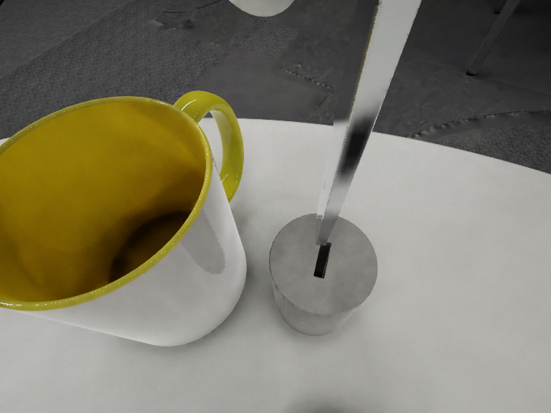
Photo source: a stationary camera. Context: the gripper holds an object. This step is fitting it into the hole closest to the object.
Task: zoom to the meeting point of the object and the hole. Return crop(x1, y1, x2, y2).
crop(170, 40, 430, 300)
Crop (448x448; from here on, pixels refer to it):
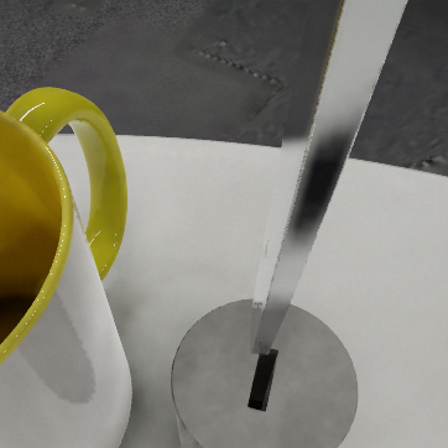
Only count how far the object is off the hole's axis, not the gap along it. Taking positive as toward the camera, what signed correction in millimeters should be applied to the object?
+3.9 mm
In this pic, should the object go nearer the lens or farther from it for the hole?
Nearer
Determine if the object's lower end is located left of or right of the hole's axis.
Left
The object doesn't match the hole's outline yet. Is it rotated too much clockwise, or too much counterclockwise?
It's rotated too much counterclockwise.
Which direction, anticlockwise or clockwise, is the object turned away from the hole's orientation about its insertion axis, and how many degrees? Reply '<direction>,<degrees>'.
anticlockwise,10.6
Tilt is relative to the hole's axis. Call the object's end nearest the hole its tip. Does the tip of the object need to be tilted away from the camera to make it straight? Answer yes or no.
no
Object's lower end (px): (258, 332)
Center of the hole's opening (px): (263, 377)
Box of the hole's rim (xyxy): [246, 345, 278, 412]
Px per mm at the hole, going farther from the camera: 4.0
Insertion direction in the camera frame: [0.04, 0.52, 0.85]
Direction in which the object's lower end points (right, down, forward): [0.06, 0.40, 0.91]
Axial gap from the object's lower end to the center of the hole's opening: 14.2 mm
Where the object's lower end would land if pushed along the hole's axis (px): (253, 359)
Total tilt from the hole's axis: 7.4°
